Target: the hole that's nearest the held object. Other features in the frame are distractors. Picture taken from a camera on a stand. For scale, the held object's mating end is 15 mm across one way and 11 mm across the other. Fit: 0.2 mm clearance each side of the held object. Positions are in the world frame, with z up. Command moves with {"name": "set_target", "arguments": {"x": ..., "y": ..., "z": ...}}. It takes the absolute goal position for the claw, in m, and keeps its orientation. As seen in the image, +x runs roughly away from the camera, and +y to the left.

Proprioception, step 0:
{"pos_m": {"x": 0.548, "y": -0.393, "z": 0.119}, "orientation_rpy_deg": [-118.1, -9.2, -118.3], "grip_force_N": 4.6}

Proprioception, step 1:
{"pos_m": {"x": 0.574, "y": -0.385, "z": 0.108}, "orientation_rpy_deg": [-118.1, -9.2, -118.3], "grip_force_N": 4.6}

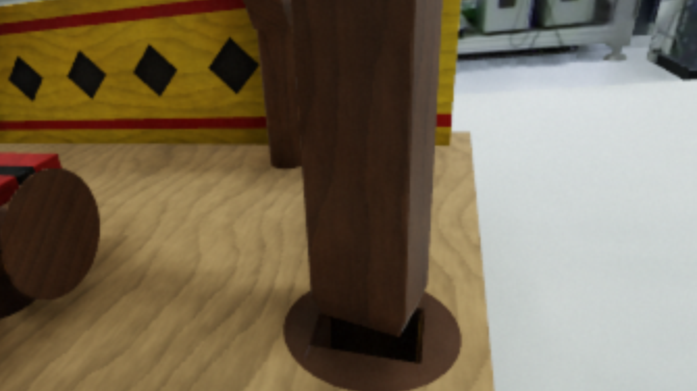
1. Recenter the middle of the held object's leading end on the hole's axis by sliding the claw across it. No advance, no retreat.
{"name": "set_target", "arguments": {"x": 0.574, "y": -0.385, "z": 0.108}}
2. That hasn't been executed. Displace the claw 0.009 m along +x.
{"name": "set_target", "arguments": {"x": 0.583, "y": -0.385, "z": 0.108}}
